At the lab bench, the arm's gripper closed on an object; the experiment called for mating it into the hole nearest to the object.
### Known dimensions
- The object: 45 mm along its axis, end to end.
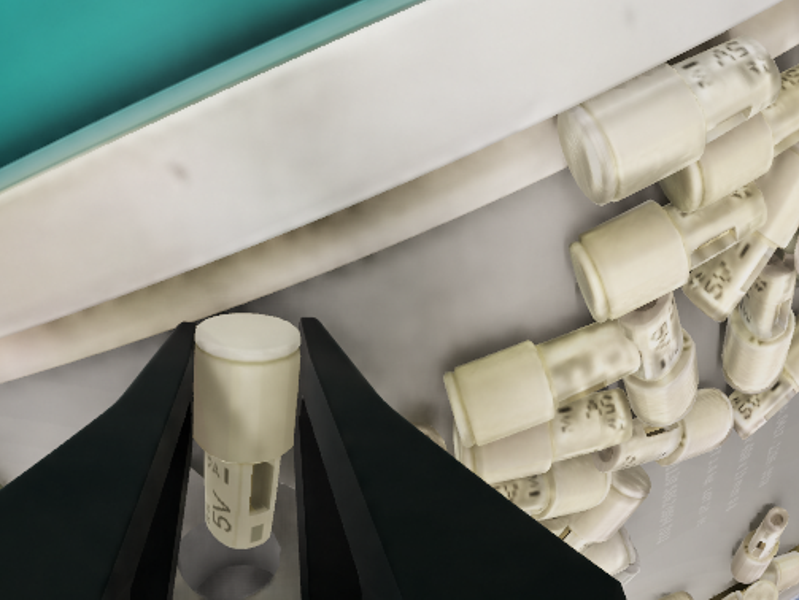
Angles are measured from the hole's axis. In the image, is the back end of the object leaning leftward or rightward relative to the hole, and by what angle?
Rightward, 12°
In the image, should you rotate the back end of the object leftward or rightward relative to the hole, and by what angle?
Leftward, 12°
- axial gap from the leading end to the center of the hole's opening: 8.2 mm
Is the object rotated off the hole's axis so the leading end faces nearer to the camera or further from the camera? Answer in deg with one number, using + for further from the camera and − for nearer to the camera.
-15
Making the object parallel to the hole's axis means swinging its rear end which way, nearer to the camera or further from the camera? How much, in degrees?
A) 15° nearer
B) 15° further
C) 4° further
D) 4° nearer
A
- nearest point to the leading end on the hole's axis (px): (220, 537)
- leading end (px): (237, 528)
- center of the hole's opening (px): (226, 557)
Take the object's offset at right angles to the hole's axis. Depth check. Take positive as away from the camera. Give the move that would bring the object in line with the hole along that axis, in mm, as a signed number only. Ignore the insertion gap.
-1.3
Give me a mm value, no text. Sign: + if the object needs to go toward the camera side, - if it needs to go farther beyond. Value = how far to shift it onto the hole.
1.3
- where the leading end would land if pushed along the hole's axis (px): (242, 548)
